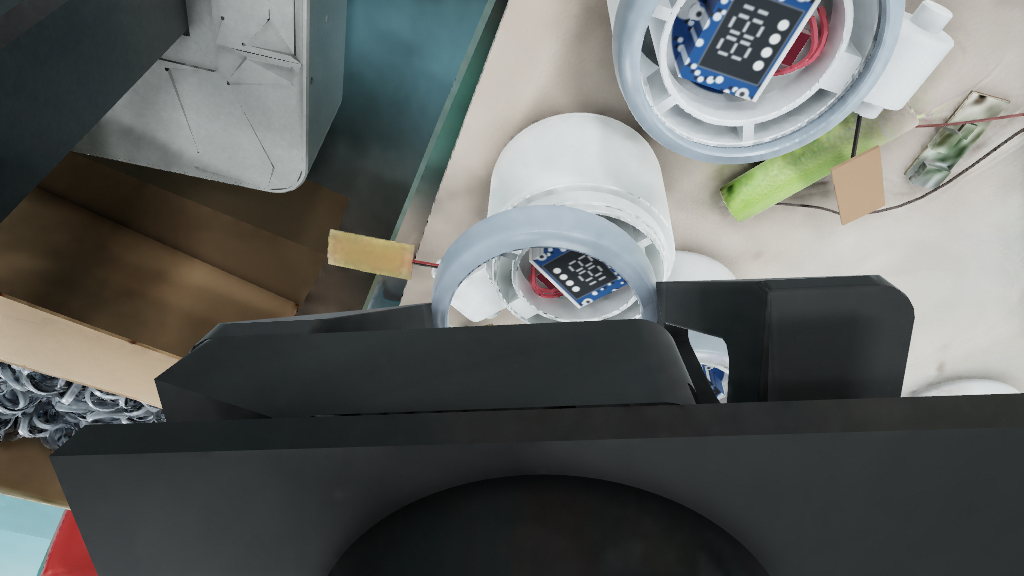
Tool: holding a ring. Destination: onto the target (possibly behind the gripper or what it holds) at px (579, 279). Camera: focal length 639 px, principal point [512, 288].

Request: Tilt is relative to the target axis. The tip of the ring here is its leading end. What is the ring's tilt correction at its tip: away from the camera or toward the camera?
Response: The tip needs 8° toward the camera.

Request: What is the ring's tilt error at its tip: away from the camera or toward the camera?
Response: The tip is off by 8° away from the camera.

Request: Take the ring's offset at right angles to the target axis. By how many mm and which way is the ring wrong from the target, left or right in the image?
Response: 10.0 mm left

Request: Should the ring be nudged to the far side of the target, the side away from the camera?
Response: Yes

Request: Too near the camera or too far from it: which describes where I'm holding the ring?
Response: Too near the camera.

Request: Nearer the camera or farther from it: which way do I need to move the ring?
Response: Farther from it.
